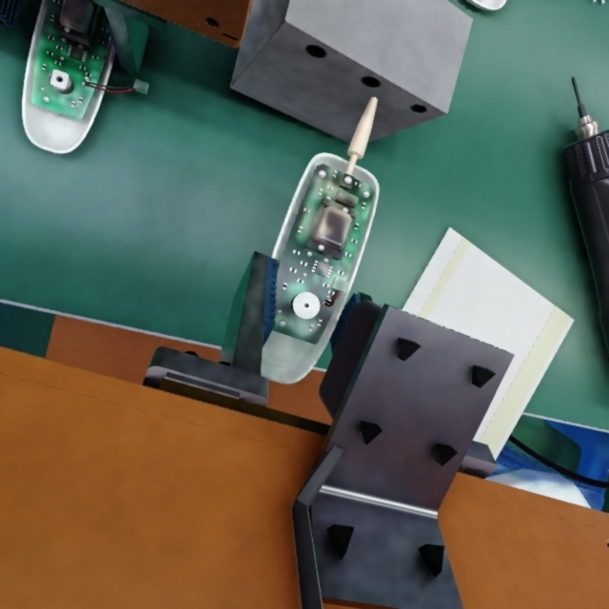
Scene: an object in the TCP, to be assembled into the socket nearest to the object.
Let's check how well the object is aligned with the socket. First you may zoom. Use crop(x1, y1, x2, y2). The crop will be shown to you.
crop(310, 20, 460, 170)
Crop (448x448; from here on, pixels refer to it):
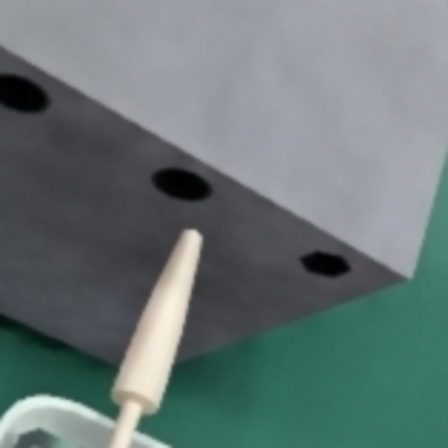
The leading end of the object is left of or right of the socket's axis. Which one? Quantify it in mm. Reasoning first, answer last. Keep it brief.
Leading end at [192, 235], socket at [182, 185]
Gap along the axis ≈ 9.1 mm
Pushed straight in, it lands at [209, 169]
Its miss has a component of 22.8 px right
Scale that way ≈ 7.28 px/mm
Offset = 22.8 / 7.28 = 3.1 mm
Answer: Right, 3.1 mm
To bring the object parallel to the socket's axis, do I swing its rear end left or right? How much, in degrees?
Right, 4°
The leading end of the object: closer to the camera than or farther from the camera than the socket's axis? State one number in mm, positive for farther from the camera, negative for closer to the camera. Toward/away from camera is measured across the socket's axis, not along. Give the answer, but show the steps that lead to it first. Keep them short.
Leading end at [192, 235], socket at [182, 185]
Gap along the axis ≈ 9.1 mm
Pushed straight in, it lands at [209, 169]
Its miss has a component of 21.4 px closer to the camera
Scale that way ≈ 3.8 px/mm
Offset = 21.4 / 3.8 = 5.6 mm
Answer: -5.6
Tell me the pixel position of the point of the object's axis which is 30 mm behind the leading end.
[120, 440]
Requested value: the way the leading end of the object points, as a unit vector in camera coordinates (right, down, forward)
[0.33, -0.94, 0.04]
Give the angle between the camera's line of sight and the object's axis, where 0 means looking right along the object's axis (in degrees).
60°
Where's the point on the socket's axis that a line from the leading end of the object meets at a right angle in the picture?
[165, 248]
